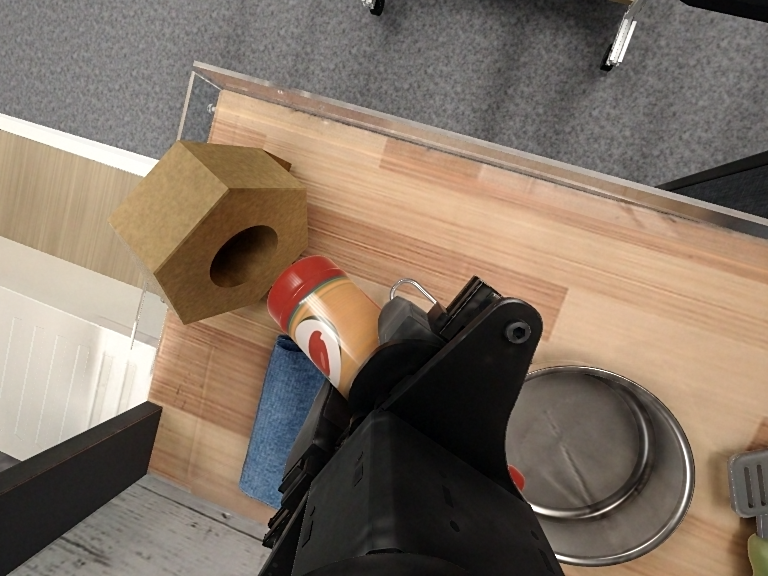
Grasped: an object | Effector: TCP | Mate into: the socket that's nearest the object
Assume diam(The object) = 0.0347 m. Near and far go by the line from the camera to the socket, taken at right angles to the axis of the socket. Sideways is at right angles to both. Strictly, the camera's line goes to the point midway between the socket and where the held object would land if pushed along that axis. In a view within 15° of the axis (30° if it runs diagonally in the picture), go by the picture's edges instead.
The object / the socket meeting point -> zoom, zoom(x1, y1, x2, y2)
zoom(120, 130, 380, 390)
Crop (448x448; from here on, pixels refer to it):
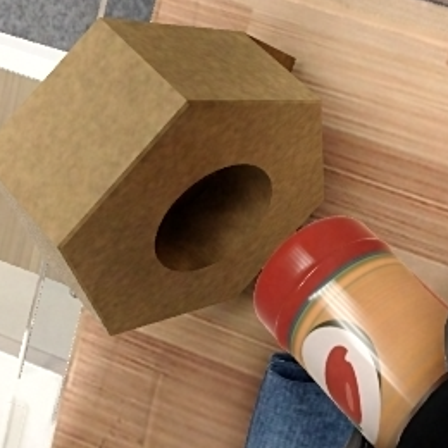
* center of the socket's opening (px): (216, 219)
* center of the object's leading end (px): (306, 265)
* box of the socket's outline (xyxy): [154, 164, 271, 271]
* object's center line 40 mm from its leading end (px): (415, 376)
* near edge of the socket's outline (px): (185, 190)
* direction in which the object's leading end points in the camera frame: [-0.69, -0.62, 0.38]
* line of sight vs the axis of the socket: 57 degrees
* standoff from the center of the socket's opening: 33 mm
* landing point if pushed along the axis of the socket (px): (224, 184)
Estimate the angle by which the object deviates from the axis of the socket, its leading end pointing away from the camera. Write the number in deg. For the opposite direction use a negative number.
5
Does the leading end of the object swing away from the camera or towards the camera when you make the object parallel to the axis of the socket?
towards
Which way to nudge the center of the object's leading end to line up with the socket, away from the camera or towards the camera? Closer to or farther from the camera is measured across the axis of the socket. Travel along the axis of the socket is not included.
away
